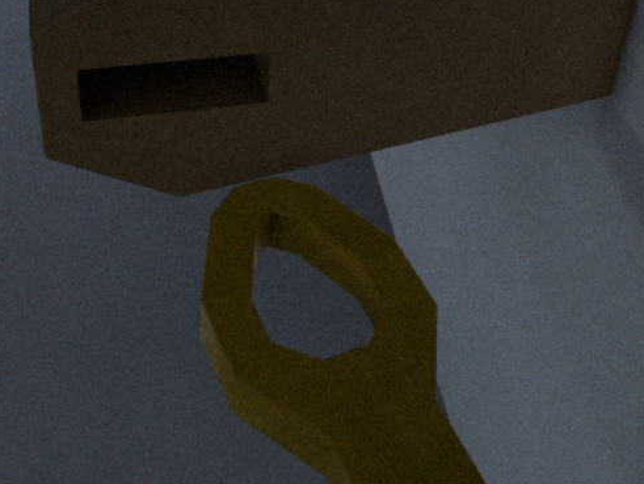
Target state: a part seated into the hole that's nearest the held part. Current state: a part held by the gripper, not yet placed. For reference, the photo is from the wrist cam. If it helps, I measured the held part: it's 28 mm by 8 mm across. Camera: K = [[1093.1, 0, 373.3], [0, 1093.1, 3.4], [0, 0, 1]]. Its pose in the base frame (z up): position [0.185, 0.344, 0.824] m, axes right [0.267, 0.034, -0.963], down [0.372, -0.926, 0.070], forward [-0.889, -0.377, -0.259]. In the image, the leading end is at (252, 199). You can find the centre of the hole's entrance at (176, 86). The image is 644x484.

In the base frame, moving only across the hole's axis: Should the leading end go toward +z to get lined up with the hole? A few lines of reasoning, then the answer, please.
Move to the right ≈ -7.8 mm, along [0.03, 0.16, -0.99]
Move further from the camera ≈ -2.0 mm, along [-0.20, -0.97, -0.16]
z: -7.8 × -0.99 + -2.0 × -0.16 = 8.0 mm
Answer: Yes
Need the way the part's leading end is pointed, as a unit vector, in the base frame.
[-0.94, 0.25, 0.21]
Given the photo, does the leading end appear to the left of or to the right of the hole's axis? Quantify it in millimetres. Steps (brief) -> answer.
Leading end at (252, 199), hole at (176, 86)
Gap along the axis ≈ 26.7 mm
Pushed straight in, it lands at (225, 86)
Its miss has a component of 48.5 px to the right
Scale that way ≈ 6.22 px/mm
Offset = 48.5 / 6.22 = 7.8 mm
Answer: Right, 7.8 mm
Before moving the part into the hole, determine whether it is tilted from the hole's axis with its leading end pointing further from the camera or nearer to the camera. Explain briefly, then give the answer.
If it were straight, the part would be seen about 45° from end-on
It's seen about 51° from end-on
Its rear end leans 51 - 45 = 6° further from the camera, so its leading end points nearer to the camera
Answer: Nearer
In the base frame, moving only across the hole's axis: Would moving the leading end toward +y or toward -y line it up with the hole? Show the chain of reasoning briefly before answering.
Move to the right ≈ -7.8 mm, along [0.03, 0.16, -0.99]
Move further from the camera ≈ -2.0 mm, along [-0.20, -0.97, -0.16]
y: -7.8 × 0.16 + -2.0 × -0.97 = 0.7 mm
Answer: +y
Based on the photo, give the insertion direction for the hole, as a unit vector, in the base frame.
[-0.98, 0.21, 0.00]
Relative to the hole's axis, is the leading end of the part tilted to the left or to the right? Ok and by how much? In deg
Left, 12 degrees
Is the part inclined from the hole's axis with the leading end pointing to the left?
Yes
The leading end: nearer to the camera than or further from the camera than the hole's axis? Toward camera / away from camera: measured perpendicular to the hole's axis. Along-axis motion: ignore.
Further
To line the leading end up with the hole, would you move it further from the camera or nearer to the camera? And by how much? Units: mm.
Nearer, 2.0 mm
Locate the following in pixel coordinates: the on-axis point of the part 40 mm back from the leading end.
(377, 430)
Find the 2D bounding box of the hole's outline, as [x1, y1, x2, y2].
[76, 52, 269, 121]
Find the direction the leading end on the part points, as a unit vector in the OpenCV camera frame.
[-0.45, -0.57, 0.69]
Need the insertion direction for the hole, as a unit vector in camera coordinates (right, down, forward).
[-0.25, -0.56, 0.79]
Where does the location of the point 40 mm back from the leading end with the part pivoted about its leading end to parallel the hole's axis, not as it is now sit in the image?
(309, 440)
